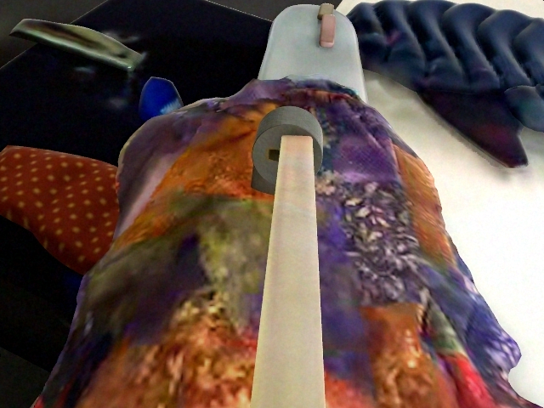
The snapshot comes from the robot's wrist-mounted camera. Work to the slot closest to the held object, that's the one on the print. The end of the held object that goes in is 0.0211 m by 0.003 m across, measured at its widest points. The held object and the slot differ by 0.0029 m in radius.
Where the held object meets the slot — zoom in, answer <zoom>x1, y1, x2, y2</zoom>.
<zoom>250, 90, 370, 210</zoom>
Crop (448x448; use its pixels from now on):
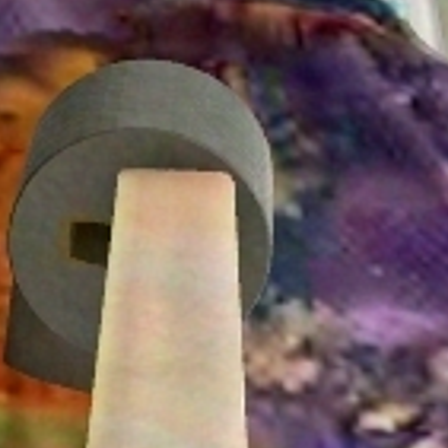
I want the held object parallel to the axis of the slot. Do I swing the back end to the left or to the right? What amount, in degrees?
left, 1°
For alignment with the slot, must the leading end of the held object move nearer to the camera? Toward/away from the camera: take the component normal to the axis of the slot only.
no
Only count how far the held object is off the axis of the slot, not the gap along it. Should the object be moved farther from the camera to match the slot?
Yes
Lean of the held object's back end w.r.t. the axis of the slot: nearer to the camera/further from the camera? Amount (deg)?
nearer, 6°
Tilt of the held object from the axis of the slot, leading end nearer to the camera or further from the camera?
further
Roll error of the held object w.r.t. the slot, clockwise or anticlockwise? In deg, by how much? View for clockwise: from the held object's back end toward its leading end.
anticlockwise, 7°
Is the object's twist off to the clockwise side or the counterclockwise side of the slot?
counterclockwise
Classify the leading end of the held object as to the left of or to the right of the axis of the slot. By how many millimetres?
right, 5.5 mm
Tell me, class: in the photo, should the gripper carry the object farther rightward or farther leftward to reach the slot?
It should carry it farther leftward.
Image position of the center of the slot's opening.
[138, 251]
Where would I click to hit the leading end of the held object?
[176, 175]
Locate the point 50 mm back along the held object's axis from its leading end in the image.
[172, 282]
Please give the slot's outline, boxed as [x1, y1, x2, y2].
[68, 221, 208, 280]
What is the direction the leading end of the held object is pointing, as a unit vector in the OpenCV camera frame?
[0.06, -0.46, 0.88]
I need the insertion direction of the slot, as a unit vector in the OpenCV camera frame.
[0.09, -0.55, 0.83]
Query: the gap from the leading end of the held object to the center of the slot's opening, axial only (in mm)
1.1 mm
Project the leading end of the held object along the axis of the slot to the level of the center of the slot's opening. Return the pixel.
[177, 173]
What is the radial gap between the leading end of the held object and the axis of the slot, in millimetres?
17.8 mm
